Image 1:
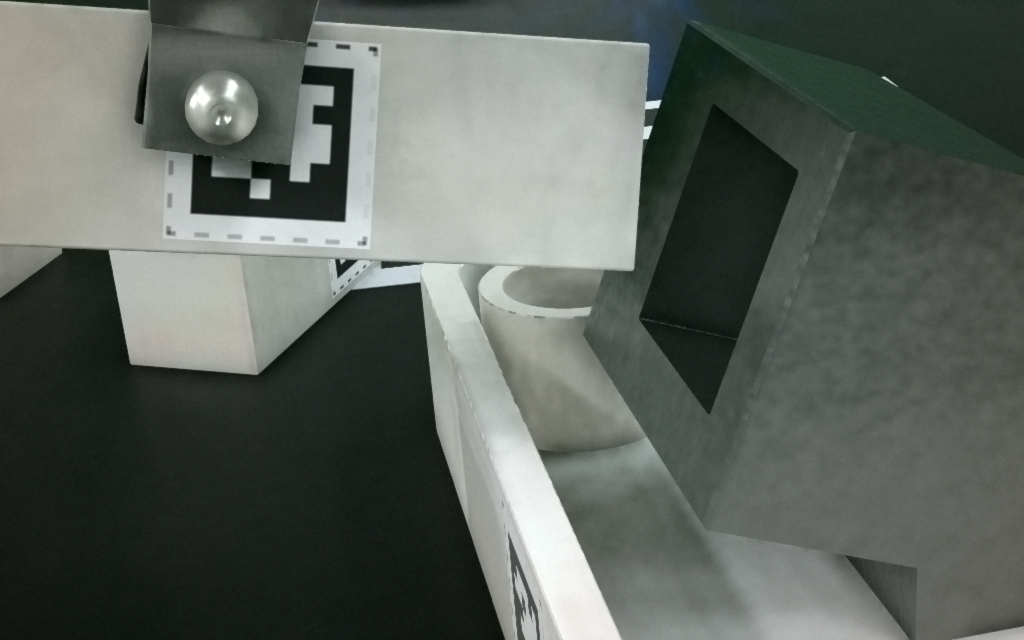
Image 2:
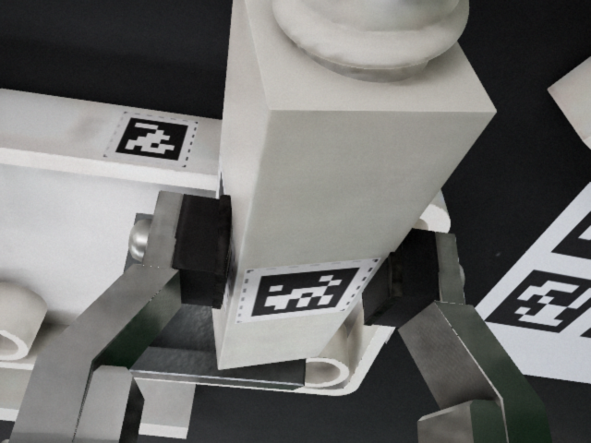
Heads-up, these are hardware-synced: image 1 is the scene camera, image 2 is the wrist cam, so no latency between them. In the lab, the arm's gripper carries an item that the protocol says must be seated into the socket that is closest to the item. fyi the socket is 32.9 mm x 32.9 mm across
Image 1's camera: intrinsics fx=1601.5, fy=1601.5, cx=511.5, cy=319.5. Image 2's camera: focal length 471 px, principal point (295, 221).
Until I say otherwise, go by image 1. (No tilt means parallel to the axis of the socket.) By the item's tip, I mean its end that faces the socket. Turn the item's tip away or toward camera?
away
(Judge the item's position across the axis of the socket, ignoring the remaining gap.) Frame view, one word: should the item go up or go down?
down
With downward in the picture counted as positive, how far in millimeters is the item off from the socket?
-10.0 mm
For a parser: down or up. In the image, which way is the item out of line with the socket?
up
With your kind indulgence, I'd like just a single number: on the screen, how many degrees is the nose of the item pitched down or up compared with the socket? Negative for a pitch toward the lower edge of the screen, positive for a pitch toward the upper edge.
+11°
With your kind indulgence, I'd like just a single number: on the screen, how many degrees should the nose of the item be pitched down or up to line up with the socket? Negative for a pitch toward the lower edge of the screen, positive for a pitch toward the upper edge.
-11°
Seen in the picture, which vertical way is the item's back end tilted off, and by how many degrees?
Down, 11°
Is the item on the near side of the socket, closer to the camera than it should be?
No
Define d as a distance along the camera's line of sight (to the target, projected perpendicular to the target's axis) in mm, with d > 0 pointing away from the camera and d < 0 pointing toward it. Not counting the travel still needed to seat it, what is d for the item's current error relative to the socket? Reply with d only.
19.2
